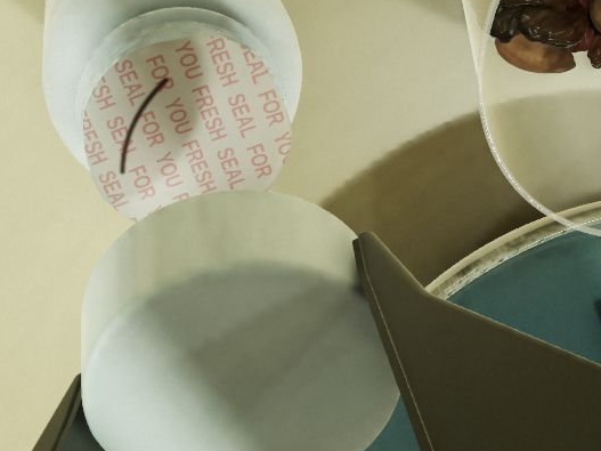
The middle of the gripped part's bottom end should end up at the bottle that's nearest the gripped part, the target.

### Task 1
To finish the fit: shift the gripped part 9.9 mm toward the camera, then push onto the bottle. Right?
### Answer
Not yet. Swing the gripped part's tail end 2° right and 4° toward the camera, pivoting on its leading end. Then make that move, and slide it straight on.
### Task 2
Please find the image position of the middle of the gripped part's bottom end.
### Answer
(233, 315)
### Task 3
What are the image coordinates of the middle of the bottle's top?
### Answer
(190, 140)
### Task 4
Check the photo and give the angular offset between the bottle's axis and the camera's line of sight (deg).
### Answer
26°
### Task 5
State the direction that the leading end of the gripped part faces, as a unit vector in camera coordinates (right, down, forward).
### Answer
[-0.12, -0.58, 0.80]
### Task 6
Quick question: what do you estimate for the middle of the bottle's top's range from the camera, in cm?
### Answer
19.1 cm
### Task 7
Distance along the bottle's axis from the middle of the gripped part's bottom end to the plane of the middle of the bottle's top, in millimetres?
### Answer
40.3 mm
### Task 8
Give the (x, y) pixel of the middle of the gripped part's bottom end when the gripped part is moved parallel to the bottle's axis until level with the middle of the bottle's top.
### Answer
(203, 188)
